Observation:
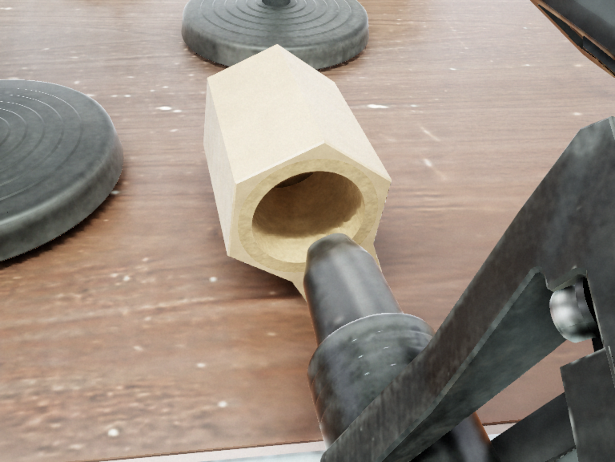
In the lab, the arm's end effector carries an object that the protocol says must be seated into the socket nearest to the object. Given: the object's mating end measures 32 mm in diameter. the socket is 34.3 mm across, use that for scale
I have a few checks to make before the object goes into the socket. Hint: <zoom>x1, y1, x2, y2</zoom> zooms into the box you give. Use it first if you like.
<zoom>70, 70, 420, 420</zoom>
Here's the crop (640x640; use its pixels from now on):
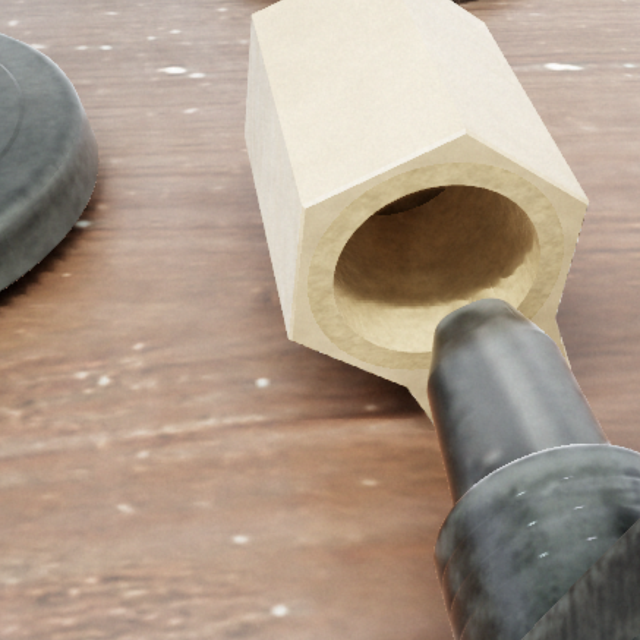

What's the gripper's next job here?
Move the object 0.25 cm to the left. Then push it straight in.
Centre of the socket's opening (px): (438, 273)
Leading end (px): (480, 337)
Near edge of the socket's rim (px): (406, 194)
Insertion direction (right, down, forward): [-0.24, -0.64, 0.73]
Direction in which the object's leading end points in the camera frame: [-0.23, -0.65, 0.73]
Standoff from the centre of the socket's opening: 1.62 cm
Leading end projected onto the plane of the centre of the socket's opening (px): (453, 270)
